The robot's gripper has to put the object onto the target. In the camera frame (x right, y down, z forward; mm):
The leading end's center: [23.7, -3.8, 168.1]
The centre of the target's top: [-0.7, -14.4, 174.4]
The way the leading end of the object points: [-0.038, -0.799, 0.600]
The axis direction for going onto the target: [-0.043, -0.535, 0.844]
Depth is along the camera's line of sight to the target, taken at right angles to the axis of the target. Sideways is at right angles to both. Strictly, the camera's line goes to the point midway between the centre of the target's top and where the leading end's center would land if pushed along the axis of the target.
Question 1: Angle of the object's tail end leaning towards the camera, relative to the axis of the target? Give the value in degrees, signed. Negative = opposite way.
-20
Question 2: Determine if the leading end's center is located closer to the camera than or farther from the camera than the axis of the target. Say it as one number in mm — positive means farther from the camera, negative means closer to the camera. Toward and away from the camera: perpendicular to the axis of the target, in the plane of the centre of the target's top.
10.5
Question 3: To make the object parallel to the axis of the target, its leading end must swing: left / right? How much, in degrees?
left, 4°
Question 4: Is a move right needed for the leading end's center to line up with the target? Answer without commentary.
no
